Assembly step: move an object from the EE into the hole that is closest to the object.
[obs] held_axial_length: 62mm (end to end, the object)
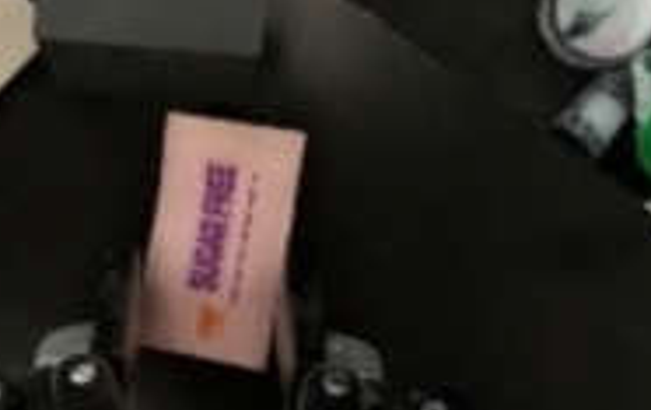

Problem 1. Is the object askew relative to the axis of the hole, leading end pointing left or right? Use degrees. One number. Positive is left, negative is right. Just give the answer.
-4
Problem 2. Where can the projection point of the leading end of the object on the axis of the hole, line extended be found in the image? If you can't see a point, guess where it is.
(140, 107)
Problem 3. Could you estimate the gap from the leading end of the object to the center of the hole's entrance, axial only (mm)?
14 mm
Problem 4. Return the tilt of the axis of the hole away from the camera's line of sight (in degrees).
72°
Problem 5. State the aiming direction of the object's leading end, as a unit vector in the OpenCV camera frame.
[0.16, -0.99, -0.02]
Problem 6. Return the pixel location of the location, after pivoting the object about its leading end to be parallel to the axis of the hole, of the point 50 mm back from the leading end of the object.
(220, 316)
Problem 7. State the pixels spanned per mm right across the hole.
4.0
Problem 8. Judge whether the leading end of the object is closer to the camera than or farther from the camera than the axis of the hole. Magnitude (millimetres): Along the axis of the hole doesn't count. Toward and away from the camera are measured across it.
Hard to tell from this view: probably between 3 mm farther and 14 mm farther. A closer look or another angle would help.
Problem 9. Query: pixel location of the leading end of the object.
(236, 122)
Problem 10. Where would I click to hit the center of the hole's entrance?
(145, 53)
